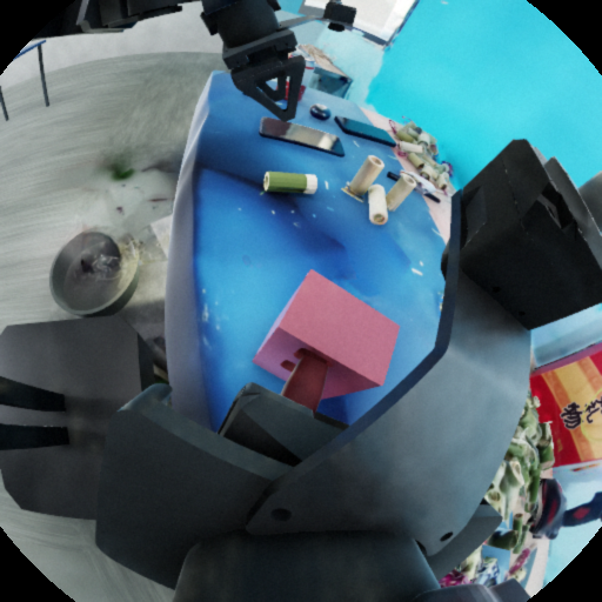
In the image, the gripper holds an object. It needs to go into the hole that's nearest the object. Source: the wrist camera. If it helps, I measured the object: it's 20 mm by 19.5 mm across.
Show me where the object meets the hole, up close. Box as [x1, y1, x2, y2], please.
[240, 300, 360, 420]
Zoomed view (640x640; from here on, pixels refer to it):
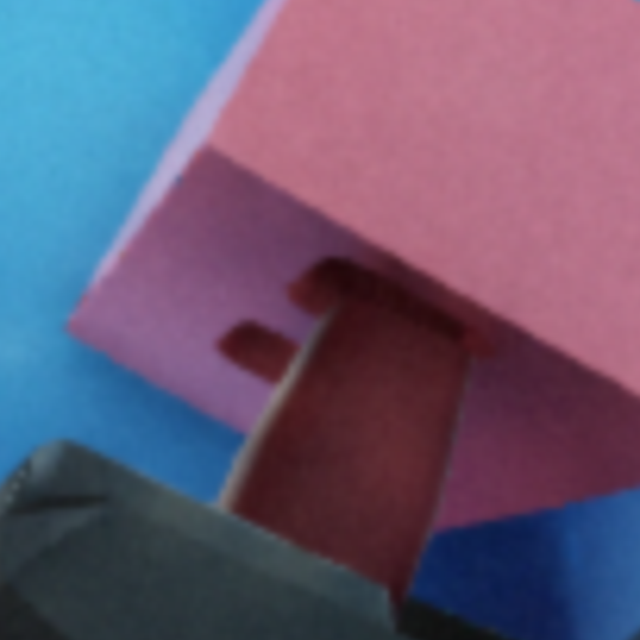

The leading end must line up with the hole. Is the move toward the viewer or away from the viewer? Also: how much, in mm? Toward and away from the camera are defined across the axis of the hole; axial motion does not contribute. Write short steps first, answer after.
Leading end at (393, 342), hole at (386, 321)
Gap along the axis ≈ 3.0 mm
Pushed straight in, it lands at (404, 319)
Its miss has a component of 8.4 px toward the viewer
Scale that way ≈ 3.23 px/mm
Offset = 8.4 / 3.23 = 2.6 mm
Answer: Away, 2.6 mm

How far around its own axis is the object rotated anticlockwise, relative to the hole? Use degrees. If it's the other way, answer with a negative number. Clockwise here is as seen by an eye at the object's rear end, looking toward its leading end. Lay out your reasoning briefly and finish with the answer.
Across its leading end, its midline runs from (326, 310) to (458, 373)
Matched to the hole, that would run from (328, 309) to (456, 374)
So it's rolled about 4° anticlockwise
Answer: 4

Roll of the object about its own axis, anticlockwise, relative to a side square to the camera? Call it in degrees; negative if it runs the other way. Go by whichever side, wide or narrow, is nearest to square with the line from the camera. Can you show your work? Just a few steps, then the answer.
Across its leading end, its midline runs from (326, 310) to (458, 373)
Square to the camera, that would run from (324, 315) to (462, 369)
So it's rolled about 12° clockwise
Answer: -12

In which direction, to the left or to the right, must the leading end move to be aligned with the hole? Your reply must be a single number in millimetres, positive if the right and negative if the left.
-1.7
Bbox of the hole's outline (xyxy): [275, 248, 509, 383]
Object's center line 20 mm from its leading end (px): (326, 506)
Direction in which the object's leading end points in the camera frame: [0.37, -0.77, 0.53]
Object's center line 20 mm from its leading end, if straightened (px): (317, 502)
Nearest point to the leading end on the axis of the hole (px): (376, 343)
